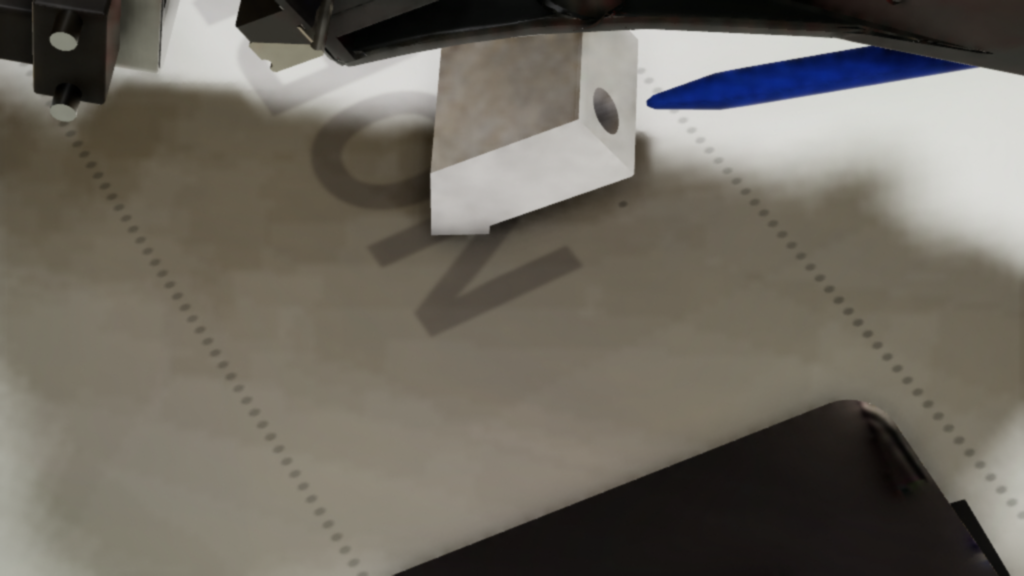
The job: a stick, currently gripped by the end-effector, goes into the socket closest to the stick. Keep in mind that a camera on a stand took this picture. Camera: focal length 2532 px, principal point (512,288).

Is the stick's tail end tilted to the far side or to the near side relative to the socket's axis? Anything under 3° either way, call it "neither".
far side

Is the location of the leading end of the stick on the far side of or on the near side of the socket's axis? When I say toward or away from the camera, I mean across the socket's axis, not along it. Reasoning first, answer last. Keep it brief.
Leading end at (647,103), socket at (606,111)
Gap along the axis ≈ 8.3 mm
Pushed straight in, it lands at (604,118)
Its miss has a component of 3.7 px to the near side
Scale that way ≈ 2.6 px/mm
Offset = 3.7 / 2.6 = 1.4 mm
=> near side

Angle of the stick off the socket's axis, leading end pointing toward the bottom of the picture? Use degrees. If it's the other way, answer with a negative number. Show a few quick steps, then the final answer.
Leading end at (647,103)
30 mm back along its center line: (822,73)
If it were straight, that would be at (807,45)
The difference has a component of 31.7 px toward the bottom of the picture
At about 6.2 px/mm, that's 31.7 / 6.2 = 5.1 mm
Its tail end leans asin(5.1 / 30) = 10° that way, so its leading end points toward the top of the picture
=> -10

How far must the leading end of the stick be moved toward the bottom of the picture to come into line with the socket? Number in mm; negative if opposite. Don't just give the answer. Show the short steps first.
Leading end at (647,103), socket at (606,111)
Gap along the axis ≈ 8.3 mm
Pushed straight in, it lands at (604,118)
Its miss has a component of 7.0 px toward the bottom of the picture
Scale that way ≈ 5.96 px/mm
Offset = 7.0 / 5.96 = 1.2 mm
=> -1.2

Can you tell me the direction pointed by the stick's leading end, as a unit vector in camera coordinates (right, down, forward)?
[-0.93, 0.14, 0.34]
